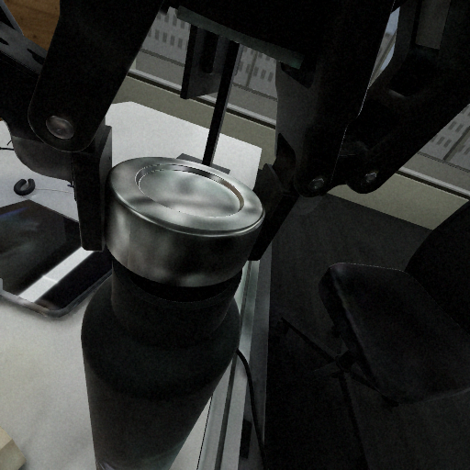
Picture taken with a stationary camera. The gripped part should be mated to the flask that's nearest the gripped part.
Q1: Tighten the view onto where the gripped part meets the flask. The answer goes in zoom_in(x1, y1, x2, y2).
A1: zoom_in(70, 150, 320, 400)
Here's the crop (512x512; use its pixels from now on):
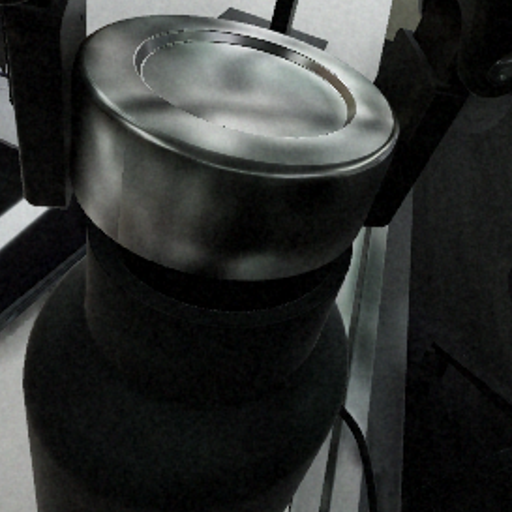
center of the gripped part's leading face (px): (230, 175)
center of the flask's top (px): (231, 216)
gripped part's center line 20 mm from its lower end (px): (250, 86)
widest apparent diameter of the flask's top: 269 px
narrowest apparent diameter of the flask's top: 181 px
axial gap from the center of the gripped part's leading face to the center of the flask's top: 3 mm
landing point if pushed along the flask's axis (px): (228, 184)
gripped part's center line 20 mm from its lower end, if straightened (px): (249, 87)

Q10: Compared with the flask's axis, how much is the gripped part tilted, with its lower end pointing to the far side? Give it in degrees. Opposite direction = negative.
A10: -1.7

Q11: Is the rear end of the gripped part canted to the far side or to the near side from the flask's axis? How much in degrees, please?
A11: far side, 1.7 degrees

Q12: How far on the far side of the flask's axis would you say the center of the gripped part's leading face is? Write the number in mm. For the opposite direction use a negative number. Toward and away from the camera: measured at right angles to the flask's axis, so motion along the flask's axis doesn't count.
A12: 9

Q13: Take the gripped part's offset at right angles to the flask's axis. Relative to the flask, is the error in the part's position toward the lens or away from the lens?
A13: Away from the lens

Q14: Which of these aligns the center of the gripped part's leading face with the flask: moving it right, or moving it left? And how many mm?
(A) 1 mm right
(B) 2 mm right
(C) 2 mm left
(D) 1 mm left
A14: B
